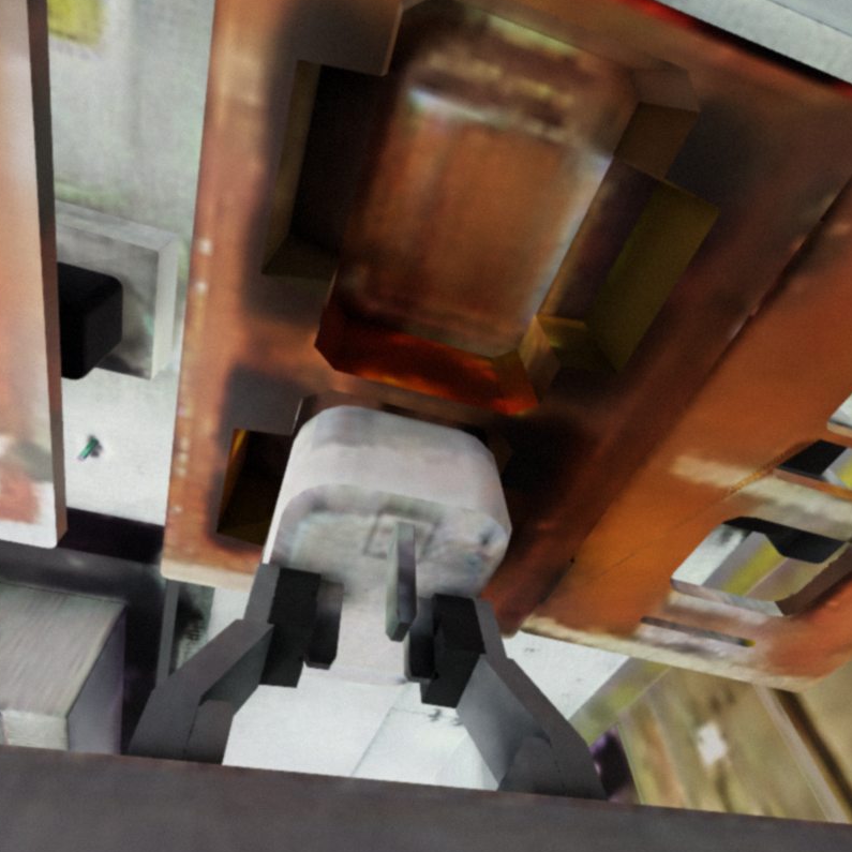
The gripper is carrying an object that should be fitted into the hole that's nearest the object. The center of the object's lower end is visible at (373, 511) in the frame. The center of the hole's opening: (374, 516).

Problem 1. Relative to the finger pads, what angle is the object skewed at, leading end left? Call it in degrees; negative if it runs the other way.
0
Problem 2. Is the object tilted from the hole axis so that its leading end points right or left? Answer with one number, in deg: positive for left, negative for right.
1
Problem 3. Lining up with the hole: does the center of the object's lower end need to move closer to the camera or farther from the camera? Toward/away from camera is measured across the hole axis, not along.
farther
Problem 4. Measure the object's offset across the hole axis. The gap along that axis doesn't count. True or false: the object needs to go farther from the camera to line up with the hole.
True
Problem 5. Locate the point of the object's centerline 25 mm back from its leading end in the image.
(369, 586)
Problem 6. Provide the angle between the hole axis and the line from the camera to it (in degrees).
49
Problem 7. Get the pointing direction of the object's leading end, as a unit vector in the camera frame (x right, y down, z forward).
[-0.02, -0.50, 0.86]
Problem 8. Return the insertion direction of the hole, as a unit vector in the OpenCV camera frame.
[-0.01, -0.50, 0.86]
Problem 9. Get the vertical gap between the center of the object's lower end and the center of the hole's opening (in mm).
1.2
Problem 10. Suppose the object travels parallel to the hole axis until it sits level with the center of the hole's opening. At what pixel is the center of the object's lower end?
(373, 508)
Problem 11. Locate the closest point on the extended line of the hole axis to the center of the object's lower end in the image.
(374, 519)
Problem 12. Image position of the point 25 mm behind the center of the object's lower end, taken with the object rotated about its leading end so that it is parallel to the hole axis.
(367, 586)
